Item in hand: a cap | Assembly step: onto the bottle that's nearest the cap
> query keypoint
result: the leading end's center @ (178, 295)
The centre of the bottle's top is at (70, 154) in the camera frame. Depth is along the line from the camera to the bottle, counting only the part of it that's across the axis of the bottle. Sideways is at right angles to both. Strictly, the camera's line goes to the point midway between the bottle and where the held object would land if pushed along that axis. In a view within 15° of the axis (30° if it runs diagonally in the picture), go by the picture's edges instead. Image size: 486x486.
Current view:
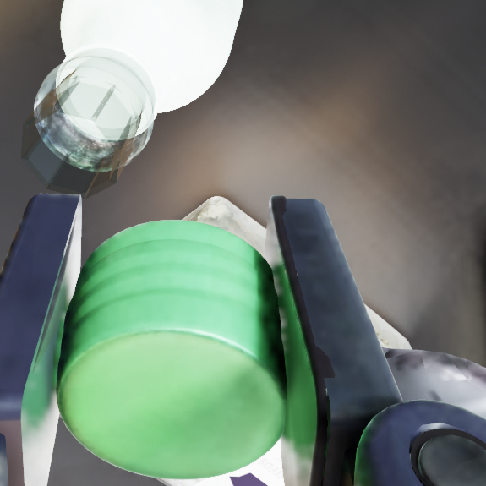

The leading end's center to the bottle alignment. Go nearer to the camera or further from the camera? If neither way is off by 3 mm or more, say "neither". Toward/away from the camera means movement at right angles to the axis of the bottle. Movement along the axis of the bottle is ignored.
Further
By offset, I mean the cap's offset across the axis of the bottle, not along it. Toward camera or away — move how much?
17.7 mm away from the camera.
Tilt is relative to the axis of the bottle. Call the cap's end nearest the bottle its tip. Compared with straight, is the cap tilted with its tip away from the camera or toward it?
It's tilted with its tip away from the camera.
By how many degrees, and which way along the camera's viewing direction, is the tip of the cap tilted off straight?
3° away from the camera
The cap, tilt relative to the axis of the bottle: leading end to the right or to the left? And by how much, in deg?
Left, 7°
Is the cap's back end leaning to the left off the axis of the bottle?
No
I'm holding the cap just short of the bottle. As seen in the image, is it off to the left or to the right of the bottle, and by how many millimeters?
To the right, 24.0 mm
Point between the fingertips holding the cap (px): (178, 260)
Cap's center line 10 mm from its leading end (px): (174, 356)
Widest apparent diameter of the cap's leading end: 203 px
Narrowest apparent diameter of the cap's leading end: 149 px
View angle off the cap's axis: 43°
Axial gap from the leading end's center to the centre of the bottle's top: 42.7 mm
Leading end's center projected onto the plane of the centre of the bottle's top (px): (219, 133)
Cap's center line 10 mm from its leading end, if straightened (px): (163, 355)
